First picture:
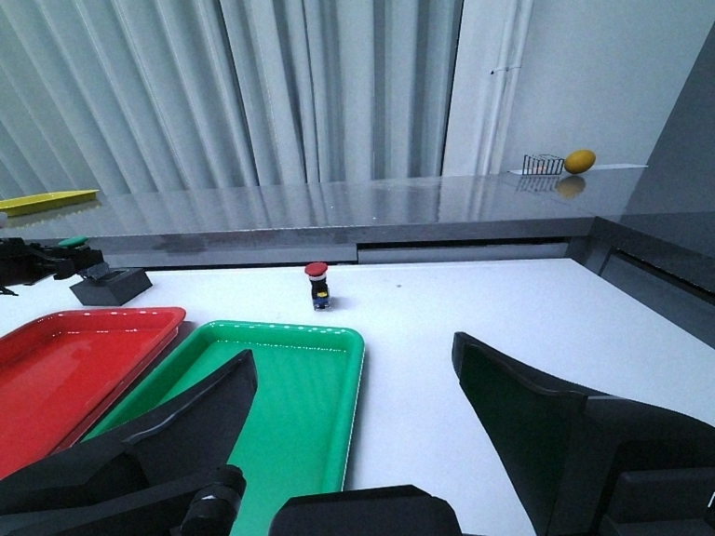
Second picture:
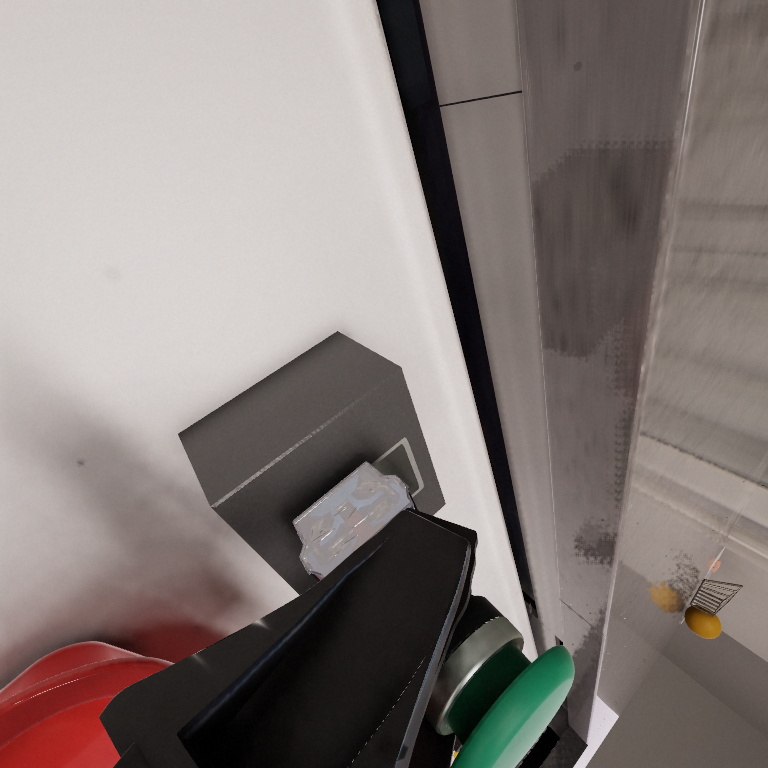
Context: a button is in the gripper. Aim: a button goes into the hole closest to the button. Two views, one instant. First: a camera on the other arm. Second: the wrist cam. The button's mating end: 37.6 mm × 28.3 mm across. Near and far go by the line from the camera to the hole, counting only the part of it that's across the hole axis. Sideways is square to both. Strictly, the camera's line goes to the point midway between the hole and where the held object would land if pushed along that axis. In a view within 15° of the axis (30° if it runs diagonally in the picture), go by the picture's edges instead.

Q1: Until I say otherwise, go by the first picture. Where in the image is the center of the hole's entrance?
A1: (112, 275)

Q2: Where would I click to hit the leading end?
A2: (97, 275)

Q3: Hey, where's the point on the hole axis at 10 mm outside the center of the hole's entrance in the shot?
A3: (109, 270)

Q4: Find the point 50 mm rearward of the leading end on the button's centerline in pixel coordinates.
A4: (81, 252)

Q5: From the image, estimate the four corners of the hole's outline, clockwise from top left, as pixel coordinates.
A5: (95, 280), (115, 270), (128, 270), (108, 280)

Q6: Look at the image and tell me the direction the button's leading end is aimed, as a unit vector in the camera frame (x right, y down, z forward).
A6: [0.06, 0.86, 0.50]

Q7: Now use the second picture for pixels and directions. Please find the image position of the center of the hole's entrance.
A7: (374, 498)

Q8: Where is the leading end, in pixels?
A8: (345, 511)

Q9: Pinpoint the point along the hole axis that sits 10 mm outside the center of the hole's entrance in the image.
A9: (389, 514)

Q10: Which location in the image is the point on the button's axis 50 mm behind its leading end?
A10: (445, 636)

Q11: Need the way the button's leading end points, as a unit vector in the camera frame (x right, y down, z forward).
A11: [-0.57, -0.39, 0.72]

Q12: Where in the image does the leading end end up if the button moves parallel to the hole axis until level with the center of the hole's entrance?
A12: (336, 500)

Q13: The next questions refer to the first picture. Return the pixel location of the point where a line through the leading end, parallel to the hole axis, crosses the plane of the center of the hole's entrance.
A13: (99, 278)

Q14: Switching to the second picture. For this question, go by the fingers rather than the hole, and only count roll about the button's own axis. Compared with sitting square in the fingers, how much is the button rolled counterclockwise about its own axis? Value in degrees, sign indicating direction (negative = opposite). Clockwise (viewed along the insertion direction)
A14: 6

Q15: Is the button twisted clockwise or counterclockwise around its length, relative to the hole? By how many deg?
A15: Counterclockwise, 2°

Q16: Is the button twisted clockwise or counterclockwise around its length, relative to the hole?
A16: Counterclockwise

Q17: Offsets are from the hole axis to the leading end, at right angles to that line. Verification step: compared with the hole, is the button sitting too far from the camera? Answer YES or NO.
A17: NO

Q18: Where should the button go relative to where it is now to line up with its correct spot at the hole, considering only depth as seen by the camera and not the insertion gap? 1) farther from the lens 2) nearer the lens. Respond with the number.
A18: 1

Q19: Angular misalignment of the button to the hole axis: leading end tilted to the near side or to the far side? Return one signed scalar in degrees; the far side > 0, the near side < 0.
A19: 0

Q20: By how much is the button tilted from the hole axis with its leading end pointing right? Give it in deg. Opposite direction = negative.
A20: 1

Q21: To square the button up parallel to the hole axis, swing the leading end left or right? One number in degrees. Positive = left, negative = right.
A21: 1

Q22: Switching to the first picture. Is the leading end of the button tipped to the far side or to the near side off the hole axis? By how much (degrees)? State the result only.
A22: Far side, 1°

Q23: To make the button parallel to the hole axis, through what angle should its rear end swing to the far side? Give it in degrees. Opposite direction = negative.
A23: 1
